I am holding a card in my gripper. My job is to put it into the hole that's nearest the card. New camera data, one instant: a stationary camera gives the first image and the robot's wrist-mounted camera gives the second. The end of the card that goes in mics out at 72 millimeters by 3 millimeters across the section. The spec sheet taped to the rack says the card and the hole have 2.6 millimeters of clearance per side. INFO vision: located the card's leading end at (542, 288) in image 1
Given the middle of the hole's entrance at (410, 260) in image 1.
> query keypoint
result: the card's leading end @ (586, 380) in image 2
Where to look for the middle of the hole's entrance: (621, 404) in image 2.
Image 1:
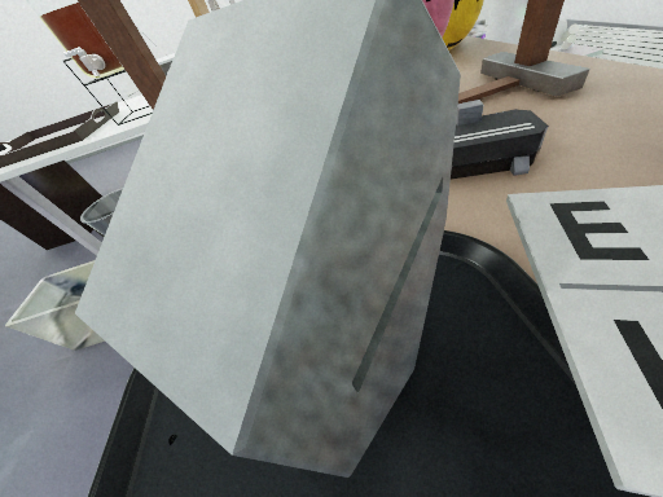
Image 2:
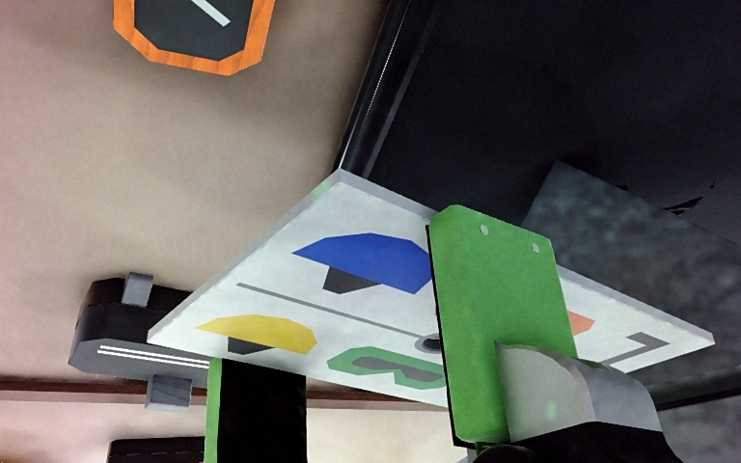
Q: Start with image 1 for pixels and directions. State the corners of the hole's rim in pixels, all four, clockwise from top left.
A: (443, 174), (442, 192), (358, 394), (351, 383)
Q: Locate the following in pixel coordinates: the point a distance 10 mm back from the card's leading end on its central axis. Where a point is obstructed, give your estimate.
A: (594, 290)
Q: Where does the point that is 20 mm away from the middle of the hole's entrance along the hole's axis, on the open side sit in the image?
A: (486, 278)
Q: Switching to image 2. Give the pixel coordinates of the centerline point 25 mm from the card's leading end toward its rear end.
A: (527, 362)
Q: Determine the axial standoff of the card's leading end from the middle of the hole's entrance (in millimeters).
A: 32
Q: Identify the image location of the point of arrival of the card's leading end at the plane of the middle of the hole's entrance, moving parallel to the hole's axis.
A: (618, 405)
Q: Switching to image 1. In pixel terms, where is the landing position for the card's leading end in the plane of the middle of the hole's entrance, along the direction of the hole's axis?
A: (410, 258)
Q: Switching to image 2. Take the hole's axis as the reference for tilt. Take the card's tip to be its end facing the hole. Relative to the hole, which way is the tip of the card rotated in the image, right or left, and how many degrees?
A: Right, 18 degrees
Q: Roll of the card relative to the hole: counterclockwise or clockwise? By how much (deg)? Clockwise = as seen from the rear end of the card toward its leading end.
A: 1° clockwise
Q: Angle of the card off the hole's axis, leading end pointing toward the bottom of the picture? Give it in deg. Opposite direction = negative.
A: 0
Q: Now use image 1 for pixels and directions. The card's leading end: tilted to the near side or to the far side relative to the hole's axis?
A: near side
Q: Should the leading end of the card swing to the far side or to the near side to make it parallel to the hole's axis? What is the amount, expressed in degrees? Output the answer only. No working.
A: 12° to the far side
